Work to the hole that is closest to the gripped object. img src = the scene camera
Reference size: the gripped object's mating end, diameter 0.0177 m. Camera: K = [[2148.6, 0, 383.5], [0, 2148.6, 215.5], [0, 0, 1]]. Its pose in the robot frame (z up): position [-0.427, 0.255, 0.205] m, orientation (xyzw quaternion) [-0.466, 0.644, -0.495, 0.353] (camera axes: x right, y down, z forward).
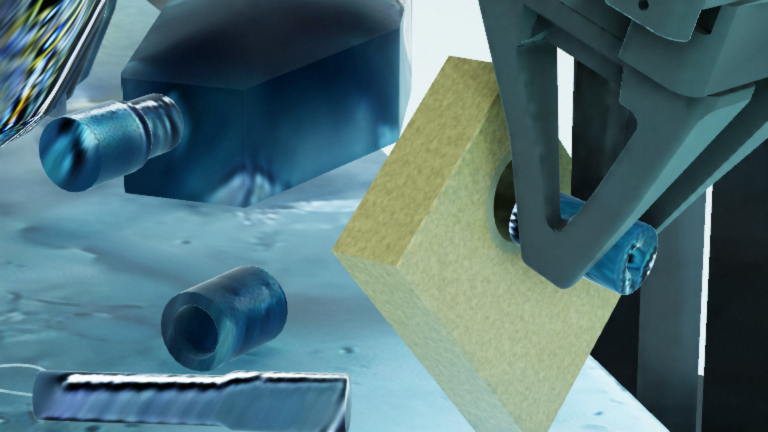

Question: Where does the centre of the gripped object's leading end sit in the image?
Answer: (529, 214)

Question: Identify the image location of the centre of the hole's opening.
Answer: (521, 197)

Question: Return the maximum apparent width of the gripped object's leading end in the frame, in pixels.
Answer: 66 px

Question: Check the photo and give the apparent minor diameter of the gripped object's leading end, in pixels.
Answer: 34 px

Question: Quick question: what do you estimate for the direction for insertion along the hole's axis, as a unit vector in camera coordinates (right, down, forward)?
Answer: [-0.77, -0.17, 0.62]

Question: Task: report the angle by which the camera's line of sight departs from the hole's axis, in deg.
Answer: 55 degrees

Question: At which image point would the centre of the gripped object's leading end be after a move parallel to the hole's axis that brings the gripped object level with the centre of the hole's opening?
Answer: (524, 213)

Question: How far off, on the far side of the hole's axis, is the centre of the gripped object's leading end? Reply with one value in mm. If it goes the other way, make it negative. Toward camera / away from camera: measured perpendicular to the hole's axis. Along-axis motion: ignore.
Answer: 2.8

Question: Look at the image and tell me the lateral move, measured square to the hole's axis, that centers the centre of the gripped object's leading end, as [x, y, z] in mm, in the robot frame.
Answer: [-0.8, 1.3, 4.2]

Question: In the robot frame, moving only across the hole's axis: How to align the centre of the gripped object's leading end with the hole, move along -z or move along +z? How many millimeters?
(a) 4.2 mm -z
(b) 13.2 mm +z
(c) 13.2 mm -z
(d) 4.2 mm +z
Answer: d

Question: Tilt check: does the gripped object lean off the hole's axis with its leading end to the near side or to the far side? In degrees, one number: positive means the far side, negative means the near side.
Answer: -2

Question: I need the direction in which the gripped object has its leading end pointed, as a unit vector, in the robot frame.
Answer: [0.85, 0.50, 0.17]

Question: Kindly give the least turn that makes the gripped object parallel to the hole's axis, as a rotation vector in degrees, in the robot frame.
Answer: [-5, 8, 1]

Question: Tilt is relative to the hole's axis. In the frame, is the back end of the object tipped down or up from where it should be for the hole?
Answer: down
